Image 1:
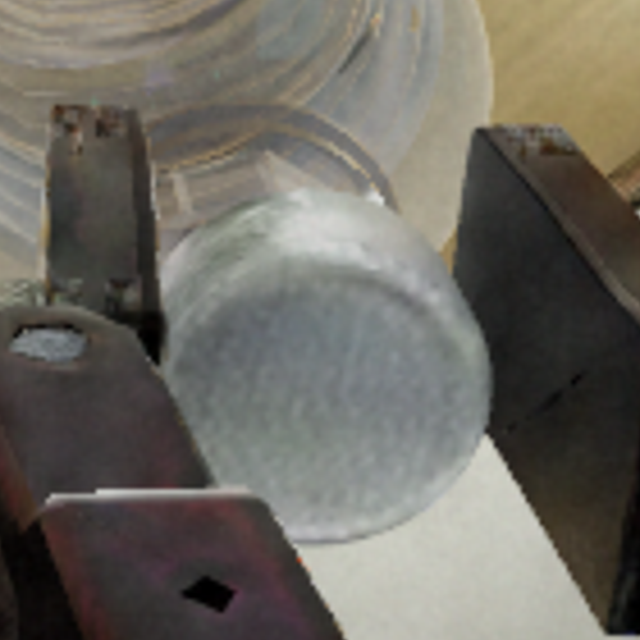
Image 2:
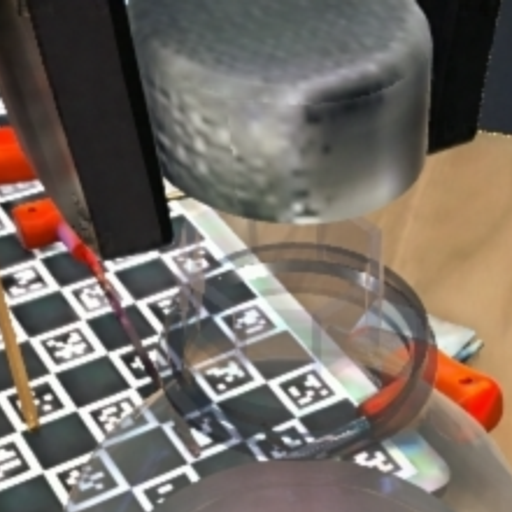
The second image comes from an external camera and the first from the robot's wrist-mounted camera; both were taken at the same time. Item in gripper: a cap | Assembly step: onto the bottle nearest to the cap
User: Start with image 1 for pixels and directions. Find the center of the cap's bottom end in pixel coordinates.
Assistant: (300, 337)

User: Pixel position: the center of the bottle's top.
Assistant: (248, 303)

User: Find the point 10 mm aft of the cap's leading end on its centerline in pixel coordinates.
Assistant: (323, 408)

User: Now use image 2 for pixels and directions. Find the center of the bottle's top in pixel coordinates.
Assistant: (280, 251)

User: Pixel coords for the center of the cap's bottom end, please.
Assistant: (286, 135)

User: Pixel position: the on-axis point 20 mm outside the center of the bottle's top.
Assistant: (273, 50)

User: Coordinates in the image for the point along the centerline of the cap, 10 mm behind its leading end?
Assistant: (285, 27)

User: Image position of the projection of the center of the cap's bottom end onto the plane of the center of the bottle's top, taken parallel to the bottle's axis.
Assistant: (289, 229)

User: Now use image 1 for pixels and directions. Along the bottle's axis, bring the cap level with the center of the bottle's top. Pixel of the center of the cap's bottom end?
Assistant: (279, 275)

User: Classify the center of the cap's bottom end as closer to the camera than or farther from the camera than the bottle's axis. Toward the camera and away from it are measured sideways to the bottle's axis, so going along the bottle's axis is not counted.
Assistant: Closer

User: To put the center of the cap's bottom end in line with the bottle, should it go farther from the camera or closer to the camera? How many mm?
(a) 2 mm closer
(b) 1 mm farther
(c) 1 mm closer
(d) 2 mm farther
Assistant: d

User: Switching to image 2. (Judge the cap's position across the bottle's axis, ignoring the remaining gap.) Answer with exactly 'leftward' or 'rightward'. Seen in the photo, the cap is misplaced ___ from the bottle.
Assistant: rightward

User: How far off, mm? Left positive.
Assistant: -1 mm
